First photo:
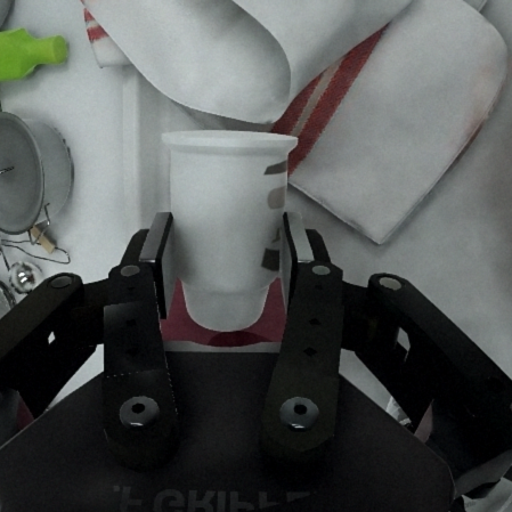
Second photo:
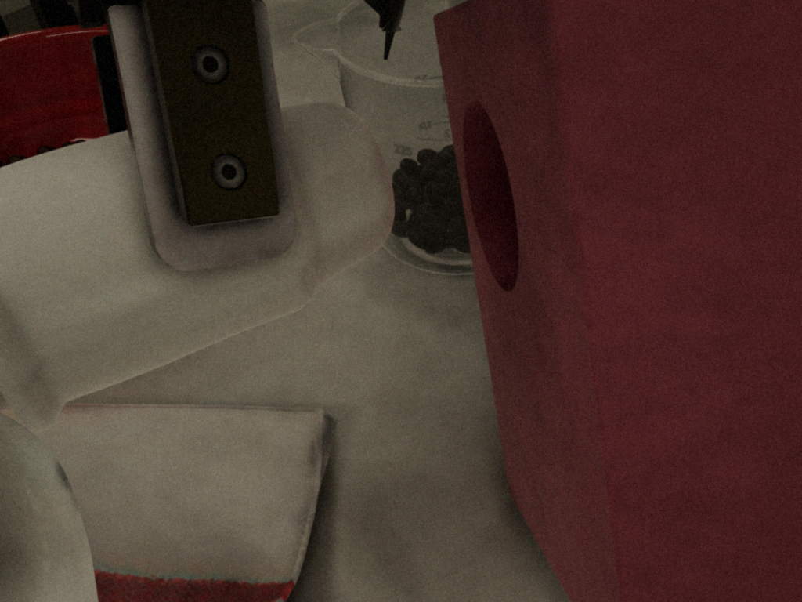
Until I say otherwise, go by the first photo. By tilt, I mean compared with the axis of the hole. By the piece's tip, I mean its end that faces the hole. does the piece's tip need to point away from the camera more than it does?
yes

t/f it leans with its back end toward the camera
false

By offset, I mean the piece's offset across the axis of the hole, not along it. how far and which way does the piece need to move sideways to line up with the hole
16.4 mm right

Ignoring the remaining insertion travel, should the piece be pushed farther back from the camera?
Yes.

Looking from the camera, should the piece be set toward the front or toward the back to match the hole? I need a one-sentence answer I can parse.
It should be set toward the back.

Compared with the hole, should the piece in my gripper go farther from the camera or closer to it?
It should go farther from the camera.

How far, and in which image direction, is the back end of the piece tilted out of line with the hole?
14° to the left

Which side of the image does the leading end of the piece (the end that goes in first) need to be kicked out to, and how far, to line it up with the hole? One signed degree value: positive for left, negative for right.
14°

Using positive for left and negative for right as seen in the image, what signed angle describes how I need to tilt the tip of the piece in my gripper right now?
14°
